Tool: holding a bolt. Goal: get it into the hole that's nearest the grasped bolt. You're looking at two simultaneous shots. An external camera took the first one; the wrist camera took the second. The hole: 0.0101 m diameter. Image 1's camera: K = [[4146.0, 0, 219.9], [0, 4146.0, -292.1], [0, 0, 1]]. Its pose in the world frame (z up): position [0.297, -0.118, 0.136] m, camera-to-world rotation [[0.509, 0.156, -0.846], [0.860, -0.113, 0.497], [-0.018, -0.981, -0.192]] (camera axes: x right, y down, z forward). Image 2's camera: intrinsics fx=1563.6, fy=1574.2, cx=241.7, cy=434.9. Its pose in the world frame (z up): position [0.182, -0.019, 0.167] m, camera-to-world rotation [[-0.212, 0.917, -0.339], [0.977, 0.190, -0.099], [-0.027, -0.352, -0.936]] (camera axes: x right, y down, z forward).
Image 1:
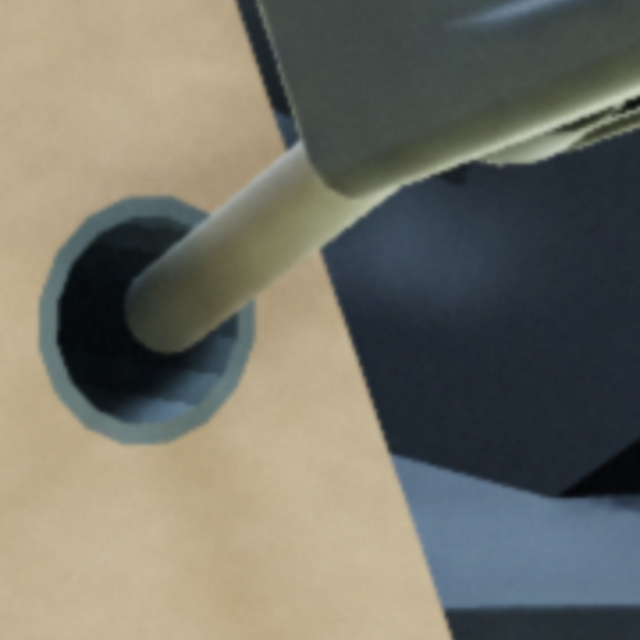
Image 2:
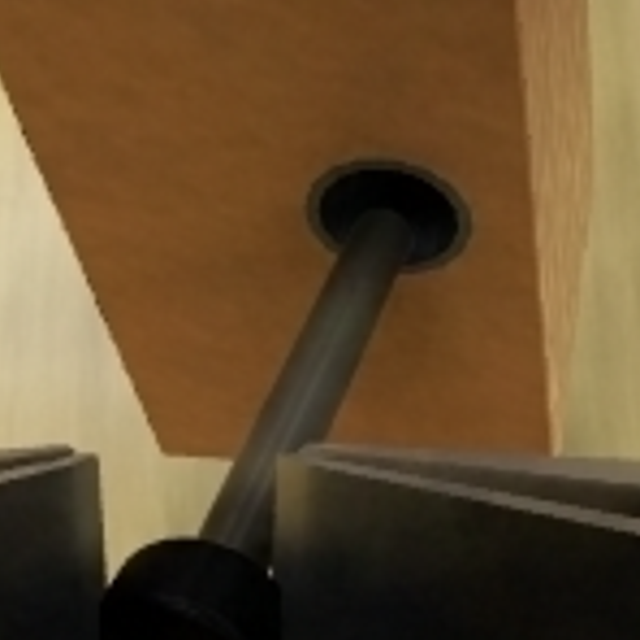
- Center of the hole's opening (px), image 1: [148, 320]
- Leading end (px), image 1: [158, 315]
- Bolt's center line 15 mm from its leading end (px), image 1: [263, 232]
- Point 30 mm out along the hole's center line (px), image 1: [483, 370]
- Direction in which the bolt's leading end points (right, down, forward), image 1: [-0.33, 0.38, 0.86]
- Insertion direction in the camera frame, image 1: [-0.49, 0.06, 0.87]
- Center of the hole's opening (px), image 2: [387, 218]
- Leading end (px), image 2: [385, 228]
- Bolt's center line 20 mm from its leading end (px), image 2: [314, 379]
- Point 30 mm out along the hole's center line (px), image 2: [308, 583]
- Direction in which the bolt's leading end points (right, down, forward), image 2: [0.29, -0.56, 0.77]
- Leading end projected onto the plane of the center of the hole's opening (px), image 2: [388, 216]
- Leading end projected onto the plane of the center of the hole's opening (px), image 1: [147, 314]
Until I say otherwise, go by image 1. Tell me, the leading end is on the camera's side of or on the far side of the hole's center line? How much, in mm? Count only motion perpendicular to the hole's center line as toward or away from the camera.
0 mm
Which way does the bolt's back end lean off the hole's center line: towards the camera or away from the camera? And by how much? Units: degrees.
12° towards
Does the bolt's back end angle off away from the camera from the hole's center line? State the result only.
No
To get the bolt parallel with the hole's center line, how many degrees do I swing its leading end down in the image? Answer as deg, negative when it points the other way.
-17
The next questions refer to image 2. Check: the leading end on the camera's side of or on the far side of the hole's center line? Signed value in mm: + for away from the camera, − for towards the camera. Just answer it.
0
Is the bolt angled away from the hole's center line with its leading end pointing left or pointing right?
Right
